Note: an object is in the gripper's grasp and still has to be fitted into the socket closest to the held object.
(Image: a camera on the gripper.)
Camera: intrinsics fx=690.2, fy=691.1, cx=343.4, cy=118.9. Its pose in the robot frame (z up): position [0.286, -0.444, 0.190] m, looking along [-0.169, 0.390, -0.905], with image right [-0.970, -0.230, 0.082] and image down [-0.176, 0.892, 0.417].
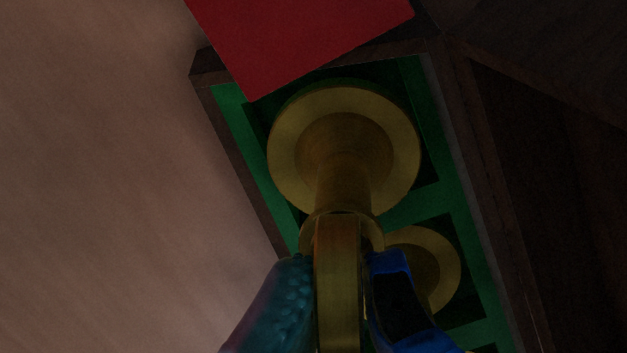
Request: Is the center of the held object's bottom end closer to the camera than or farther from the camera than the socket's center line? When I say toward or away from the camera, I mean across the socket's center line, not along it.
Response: closer
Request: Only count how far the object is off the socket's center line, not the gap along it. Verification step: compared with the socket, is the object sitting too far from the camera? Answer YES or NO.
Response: NO
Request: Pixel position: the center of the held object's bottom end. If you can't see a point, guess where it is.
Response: (344, 147)
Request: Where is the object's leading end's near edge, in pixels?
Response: (331, 77)
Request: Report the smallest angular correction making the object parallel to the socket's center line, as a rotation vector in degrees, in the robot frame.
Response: [1, -5, 0]
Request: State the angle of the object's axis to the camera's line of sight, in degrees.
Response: 27°
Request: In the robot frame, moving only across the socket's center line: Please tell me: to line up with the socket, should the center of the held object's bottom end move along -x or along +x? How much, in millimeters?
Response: -x, 1.1 mm
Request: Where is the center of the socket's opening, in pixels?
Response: (344, 144)
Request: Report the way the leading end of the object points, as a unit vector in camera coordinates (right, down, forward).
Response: [0.01, -0.41, 0.91]
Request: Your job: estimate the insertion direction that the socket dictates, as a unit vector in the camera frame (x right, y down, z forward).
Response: [-0.08, -0.42, 0.91]
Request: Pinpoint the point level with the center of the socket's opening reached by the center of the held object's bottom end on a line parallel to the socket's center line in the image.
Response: (342, 135)
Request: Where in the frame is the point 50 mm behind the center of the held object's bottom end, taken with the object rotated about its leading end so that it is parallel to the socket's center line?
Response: (364, 260)
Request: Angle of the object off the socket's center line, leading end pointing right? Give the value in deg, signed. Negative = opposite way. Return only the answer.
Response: 5
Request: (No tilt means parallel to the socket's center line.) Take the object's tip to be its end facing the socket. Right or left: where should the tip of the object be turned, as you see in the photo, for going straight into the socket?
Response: left
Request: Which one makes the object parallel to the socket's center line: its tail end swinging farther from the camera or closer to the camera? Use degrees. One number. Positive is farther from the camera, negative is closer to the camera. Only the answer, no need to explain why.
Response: 1
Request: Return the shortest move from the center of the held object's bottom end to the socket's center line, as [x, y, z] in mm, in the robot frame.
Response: [-1.1, 2.4, 0.0]
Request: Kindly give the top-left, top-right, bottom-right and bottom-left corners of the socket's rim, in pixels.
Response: (239, 104), (393, 46), (440, 181), (299, 231)
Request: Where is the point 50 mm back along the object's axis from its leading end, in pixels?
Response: (341, 260)
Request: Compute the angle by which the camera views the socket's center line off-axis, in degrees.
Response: 27°
